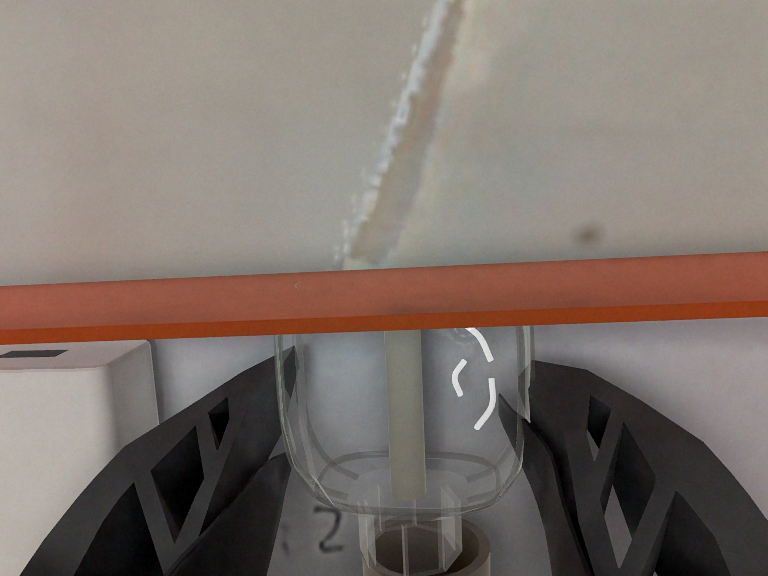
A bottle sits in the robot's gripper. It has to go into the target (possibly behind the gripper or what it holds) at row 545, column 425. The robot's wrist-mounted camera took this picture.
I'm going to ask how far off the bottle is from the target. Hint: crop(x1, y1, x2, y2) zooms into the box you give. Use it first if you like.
crop(180, 196, 560, 576)
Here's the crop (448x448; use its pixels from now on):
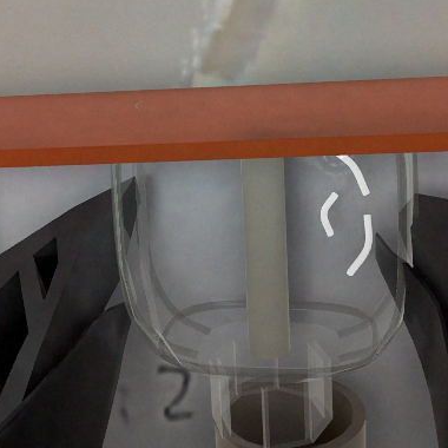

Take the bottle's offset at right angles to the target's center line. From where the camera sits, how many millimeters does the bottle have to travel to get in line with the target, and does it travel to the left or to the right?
2.9 mm, to the right

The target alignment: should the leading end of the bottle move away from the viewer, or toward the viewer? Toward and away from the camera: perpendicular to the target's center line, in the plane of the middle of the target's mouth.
away

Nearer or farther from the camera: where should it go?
farther
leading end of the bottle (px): (271, 416)
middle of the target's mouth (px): (289, 411)
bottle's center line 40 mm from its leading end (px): (262, 180)
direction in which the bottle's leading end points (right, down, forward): [0.04, 0.99, 0.16]

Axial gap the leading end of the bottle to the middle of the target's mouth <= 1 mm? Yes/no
yes
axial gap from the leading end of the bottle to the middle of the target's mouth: 0.2 mm
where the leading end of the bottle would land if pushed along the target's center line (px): (271, 417)
